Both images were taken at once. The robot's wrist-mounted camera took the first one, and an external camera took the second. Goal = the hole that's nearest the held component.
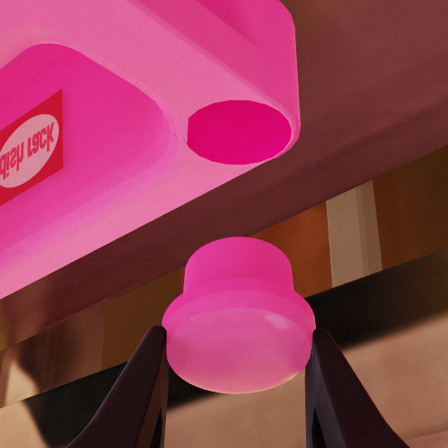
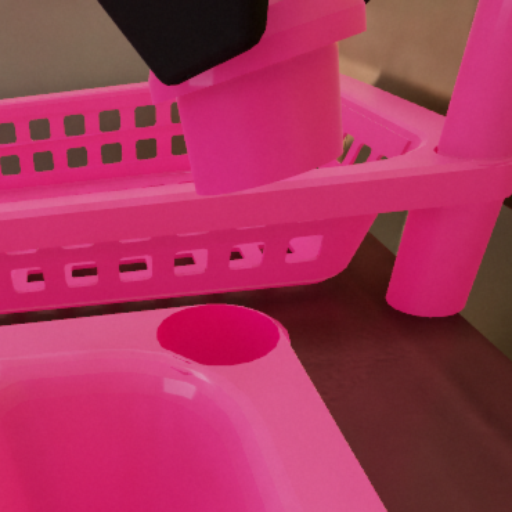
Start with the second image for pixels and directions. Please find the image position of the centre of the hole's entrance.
(216, 333)
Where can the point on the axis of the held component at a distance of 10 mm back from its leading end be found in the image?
(256, 100)
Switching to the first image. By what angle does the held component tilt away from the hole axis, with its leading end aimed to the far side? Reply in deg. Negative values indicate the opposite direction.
16
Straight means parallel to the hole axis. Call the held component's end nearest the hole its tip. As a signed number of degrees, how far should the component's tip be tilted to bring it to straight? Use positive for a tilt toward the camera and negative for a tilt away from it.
+16°
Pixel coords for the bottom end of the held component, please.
(238, 274)
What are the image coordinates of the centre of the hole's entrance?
(237, 133)
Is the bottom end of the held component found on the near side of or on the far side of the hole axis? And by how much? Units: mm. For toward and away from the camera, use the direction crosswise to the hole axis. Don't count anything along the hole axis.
7.1 mm to the far side
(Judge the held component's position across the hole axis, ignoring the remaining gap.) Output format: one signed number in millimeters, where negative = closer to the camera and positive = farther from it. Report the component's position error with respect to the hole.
7.1
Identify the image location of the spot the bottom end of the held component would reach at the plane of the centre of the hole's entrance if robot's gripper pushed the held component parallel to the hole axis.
(238, 152)
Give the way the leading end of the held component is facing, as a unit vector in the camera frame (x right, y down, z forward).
[-0.07, -0.69, 0.72]
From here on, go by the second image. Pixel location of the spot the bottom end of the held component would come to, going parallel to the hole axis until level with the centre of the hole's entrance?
(249, 343)
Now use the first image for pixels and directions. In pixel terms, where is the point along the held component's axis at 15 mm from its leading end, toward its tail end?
(239, 332)
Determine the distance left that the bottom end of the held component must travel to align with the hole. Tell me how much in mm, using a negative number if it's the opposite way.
0.2
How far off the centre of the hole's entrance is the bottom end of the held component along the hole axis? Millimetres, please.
30.8 mm
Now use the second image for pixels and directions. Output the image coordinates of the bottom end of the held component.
(266, 172)
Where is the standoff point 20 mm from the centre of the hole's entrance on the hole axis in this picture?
(222, 233)
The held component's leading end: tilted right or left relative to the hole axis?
Right
